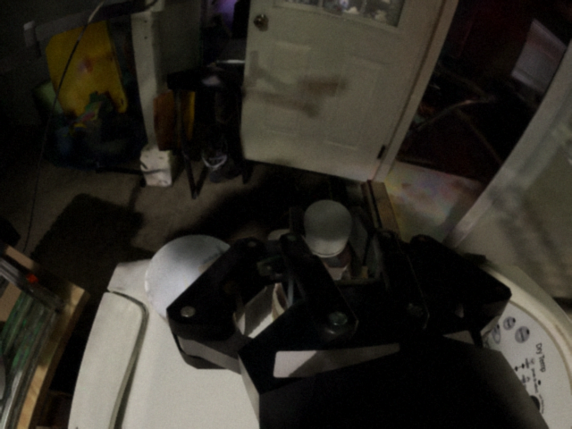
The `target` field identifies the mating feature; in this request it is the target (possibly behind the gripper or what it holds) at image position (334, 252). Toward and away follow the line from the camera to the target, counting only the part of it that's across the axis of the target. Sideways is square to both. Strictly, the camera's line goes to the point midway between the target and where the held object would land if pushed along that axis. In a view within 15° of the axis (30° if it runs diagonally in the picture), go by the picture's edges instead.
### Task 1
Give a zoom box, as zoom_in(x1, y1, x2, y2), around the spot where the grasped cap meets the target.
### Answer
zoom_in(270, 190, 390, 310)
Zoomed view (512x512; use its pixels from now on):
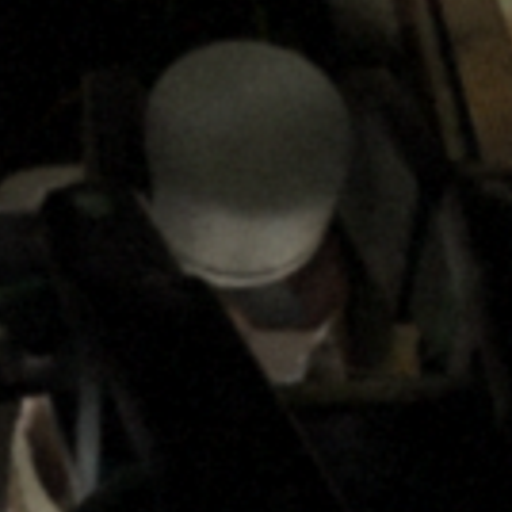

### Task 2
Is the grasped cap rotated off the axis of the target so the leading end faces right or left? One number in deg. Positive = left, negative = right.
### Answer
-2

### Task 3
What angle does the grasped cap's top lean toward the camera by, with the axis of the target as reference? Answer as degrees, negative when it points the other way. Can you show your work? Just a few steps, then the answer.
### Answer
Leading end at x=231, y=194
20 mm back along its center line: x=254, y=125
If it were straight, that would be at x=265, y=110
The difference has a component of 17.2 px toward the camera
At about 5.24 px/mm, that's 17.2 / 5.24 = 3.3 mm
Its top leans asin(3.3 / 20) = 9° that way, so its leading end points away from the camera
So: 9
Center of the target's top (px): x=275, y=265
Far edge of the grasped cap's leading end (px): x=266, y=118
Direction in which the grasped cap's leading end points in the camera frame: [-0.04, 0.54, 0.84]

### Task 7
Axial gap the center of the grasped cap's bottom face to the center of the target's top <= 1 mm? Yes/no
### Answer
No
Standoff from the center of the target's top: 9.9 mm
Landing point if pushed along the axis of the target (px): x=216, y=231
